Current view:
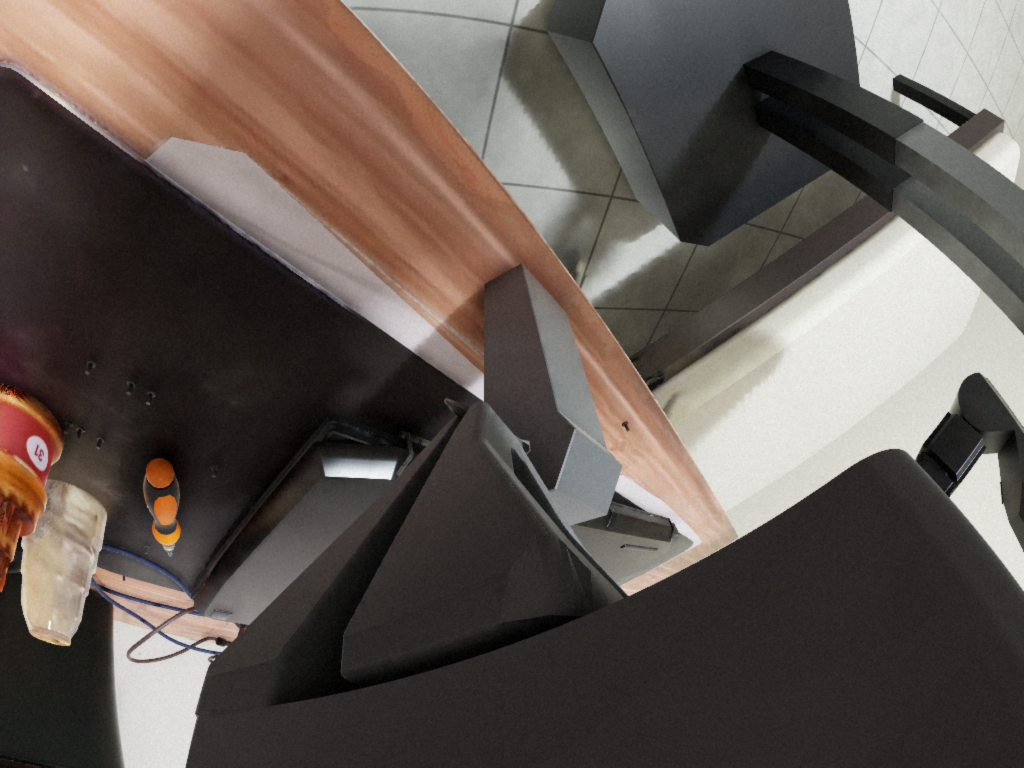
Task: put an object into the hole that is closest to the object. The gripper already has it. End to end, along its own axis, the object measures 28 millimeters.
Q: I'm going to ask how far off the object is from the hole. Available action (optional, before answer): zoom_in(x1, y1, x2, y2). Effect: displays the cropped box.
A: zoom_in(430, 370, 560, 500)
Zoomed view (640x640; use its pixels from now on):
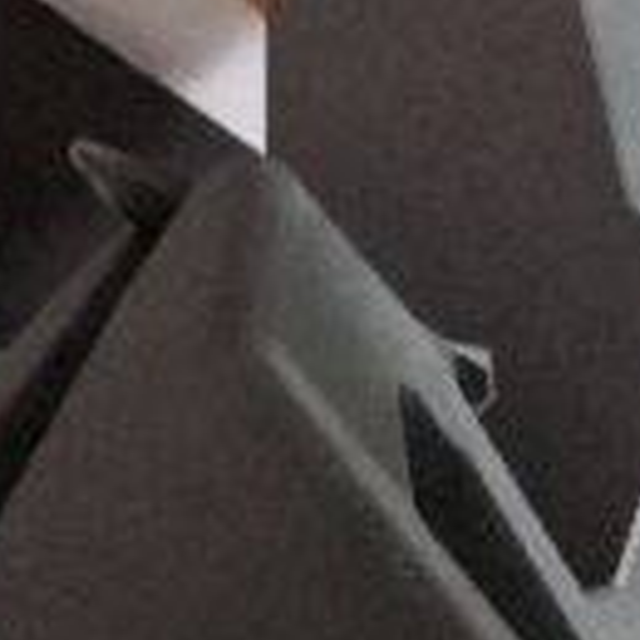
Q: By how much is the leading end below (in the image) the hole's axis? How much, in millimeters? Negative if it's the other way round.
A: +0.2
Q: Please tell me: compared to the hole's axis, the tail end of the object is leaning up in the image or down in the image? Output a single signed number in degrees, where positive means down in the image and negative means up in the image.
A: -2
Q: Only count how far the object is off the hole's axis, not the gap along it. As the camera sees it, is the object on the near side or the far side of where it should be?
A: the near side
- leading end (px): (422, 375)
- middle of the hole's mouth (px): (452, 387)
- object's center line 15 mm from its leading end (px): (252, 264)
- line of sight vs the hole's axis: 39°
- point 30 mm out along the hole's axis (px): (95, 172)
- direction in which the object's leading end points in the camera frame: [0.54, 0.45, 0.71]
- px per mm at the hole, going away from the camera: 14.3
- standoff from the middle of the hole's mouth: 5.7 mm
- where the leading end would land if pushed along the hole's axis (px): (481, 409)
